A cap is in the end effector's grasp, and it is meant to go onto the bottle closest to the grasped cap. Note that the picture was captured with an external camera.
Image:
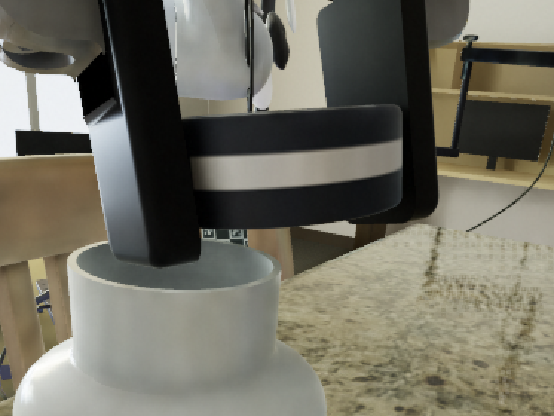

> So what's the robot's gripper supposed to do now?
Swing the cap's top 8° right, pivoting on its lower end. Move the cap 15.7 mm left and 9.8 mm closer to the camera. Then slide it straight on.
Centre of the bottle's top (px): [178, 260]
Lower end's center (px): [279, 205]
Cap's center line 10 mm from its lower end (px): [275, 141]
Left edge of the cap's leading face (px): [158, 214]
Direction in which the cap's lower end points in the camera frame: [0.06, 0.92, 0.39]
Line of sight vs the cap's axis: 81°
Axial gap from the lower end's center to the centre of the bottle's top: 7.5 mm
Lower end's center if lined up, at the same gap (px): [178, 210]
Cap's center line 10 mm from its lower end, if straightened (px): [284, 142]
